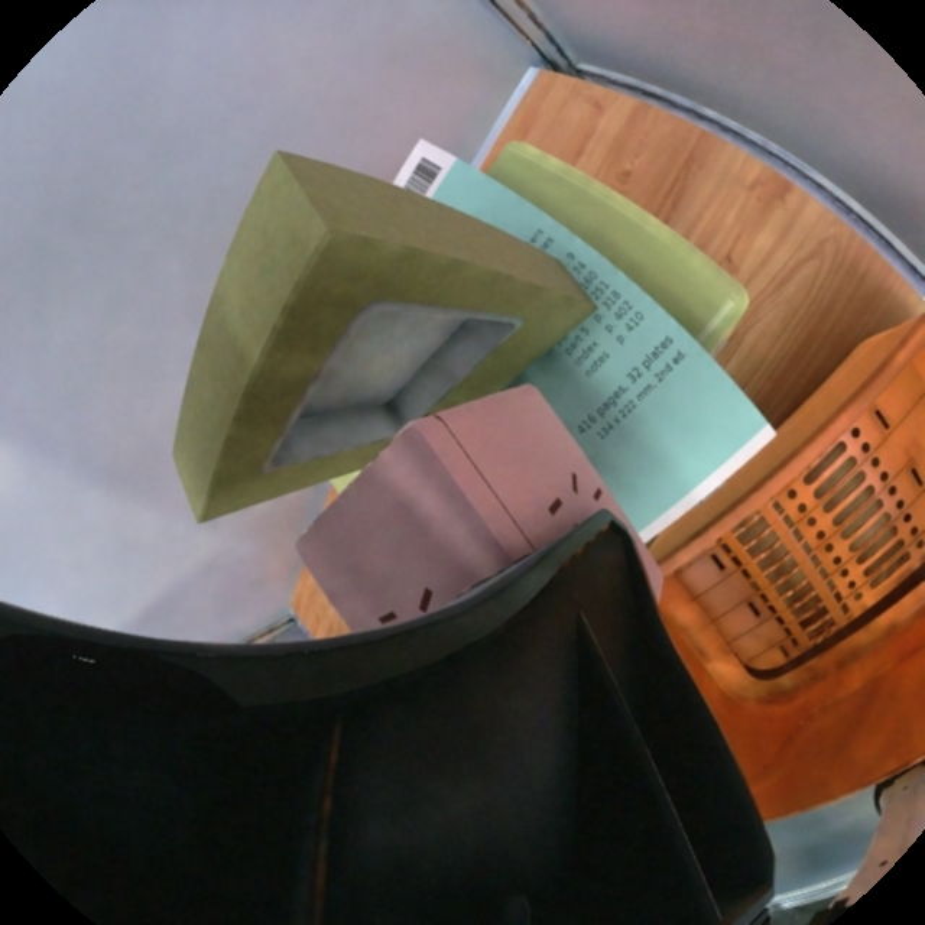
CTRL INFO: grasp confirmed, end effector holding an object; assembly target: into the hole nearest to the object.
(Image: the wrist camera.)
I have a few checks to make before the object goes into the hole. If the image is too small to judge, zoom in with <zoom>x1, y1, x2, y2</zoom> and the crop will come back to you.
<zoom>20, 210, 550, 740</zoom>
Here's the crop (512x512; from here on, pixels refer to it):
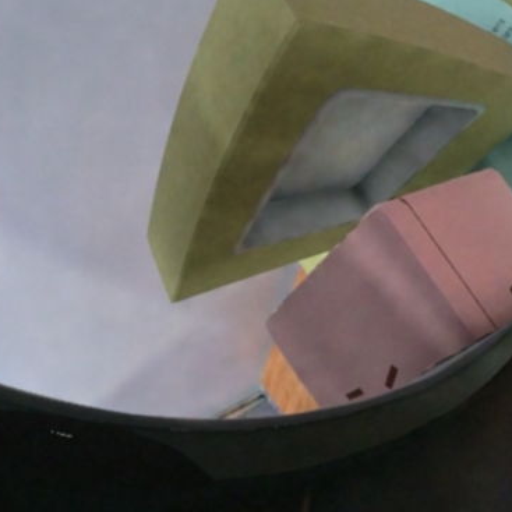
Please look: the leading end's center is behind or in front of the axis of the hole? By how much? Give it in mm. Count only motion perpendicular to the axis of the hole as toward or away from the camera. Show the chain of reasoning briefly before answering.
Leading end at (377, 240), hole at (359, 176)
Gap along the axis ≈ 21.2 mm
Pushed straight in, it lands at (341, 178)
Its miss has a component of 7.3 px toward the viewer
Scale that way ≈ 1.25 px/mm
Offset = 7.3 / 1.25 = 5.8 mm
=> 5.8 mm in front
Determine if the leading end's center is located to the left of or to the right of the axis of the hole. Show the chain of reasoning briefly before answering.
Leading end at (377, 240), hole at (359, 176)
Gap along the axis ≈ 21.2 mm
Pushed straight in, it lands at (341, 178)
Its miss has a component of 16.9 px to the left
Scale that way ≈ 3.39 px/mm
Offset = 16.9 / 3.39 = 5.0 mm
=> left
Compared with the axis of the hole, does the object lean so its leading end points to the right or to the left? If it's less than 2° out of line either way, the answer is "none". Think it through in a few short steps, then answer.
Leading end at (377, 240)
30 mm back along its center line: (441, 330)
If it were straight, that would be at (435, 334)
The difference has a component of 7.5 px to the right
At about 3.7 px/mm, that's 7.5 / 3.7 = 2.0 mm
Its rear end leans asin(2.0 / 30) = 4° that way, so its leading end points to the left
=> left
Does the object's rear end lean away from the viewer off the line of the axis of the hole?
yes
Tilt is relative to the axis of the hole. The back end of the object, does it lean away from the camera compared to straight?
Yes
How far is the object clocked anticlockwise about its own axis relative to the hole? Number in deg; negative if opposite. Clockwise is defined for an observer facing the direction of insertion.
-2
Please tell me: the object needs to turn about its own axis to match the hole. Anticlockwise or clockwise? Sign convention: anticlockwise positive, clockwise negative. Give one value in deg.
2
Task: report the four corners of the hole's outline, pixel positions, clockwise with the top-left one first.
(336, 96), (481, 110), (371, 215), (237, 251)
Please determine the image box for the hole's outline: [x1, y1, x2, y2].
[237, 96, 481, 251]
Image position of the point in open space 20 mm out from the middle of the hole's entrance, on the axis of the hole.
(393, 231)
